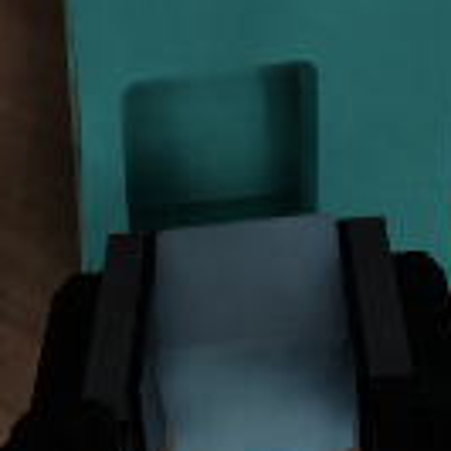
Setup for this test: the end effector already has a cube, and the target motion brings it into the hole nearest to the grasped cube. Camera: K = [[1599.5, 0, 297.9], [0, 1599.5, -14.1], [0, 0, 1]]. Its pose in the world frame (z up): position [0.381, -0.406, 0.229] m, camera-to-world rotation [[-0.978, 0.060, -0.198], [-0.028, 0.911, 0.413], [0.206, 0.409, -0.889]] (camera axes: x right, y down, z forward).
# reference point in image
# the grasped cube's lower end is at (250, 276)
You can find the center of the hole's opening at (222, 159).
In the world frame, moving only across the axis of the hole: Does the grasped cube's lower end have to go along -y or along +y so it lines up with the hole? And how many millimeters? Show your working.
Move right ≈ 1.2 mm, along [-0.96, -0.27, 0.00]
Move to the far side ≈ -2.7 mm, along [-0.27, 0.96, 0.00]
y: 1.2 × -0.27 + -2.7 × 0.96 = -2.9 mm
=> 2.9 mm -y
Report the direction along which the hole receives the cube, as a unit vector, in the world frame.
[0.00, 0.00, -1.00]
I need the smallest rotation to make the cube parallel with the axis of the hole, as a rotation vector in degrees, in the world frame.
[16, -8, 0]
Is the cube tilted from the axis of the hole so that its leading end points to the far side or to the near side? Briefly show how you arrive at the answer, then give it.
Leading end at (250, 276)
20 mm back along its center line: (254, 396)
If it were straight, that would be at (278, 365)
The difference has a component of 27.1 px to the far side
At about 6.12 px/mm, that's 27.1 / 6.12 = 4.4 mm
Its back end leans asin(4.4 / 20) = 13° that way, so its leading end points to the near side
=> near side
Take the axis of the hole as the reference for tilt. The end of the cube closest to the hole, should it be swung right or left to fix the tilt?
It should be swung left.
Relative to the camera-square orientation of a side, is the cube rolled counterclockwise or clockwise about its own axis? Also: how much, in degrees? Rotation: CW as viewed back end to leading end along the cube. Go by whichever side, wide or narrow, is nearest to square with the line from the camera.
4° counterclockwise
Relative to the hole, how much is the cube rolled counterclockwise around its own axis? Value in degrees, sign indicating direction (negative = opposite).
5
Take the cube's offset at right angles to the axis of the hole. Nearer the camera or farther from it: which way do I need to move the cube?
Nearer the camera.
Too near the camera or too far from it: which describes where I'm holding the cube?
Too far from it.
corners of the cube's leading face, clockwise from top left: (150, 220), (336, 206), (344, 328), (172, 341)
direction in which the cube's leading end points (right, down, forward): [-0.05, -0.64, 0.76]
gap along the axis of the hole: 26.9 mm
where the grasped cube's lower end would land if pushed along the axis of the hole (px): (219, 176)
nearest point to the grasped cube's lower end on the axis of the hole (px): (254, 258)
